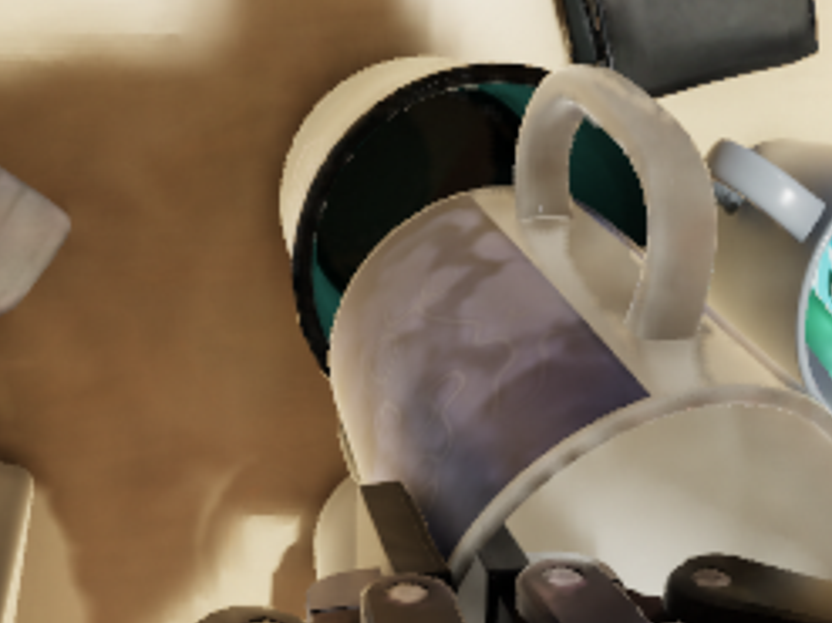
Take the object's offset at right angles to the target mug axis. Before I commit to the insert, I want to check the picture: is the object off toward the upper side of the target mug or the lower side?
It's off toward the lower side in the picture.
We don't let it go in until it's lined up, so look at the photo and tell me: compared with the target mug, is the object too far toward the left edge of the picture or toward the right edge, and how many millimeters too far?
Toward the left edge, 9.7 mm
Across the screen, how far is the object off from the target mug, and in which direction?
9.7 mm to the left
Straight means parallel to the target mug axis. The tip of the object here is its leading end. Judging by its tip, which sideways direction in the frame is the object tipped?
Left
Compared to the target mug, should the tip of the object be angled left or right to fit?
Right.
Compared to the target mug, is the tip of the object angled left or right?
Left.
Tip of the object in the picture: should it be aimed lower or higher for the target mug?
lower
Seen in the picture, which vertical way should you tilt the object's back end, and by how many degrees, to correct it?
Up, 8°
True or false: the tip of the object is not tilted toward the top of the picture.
False
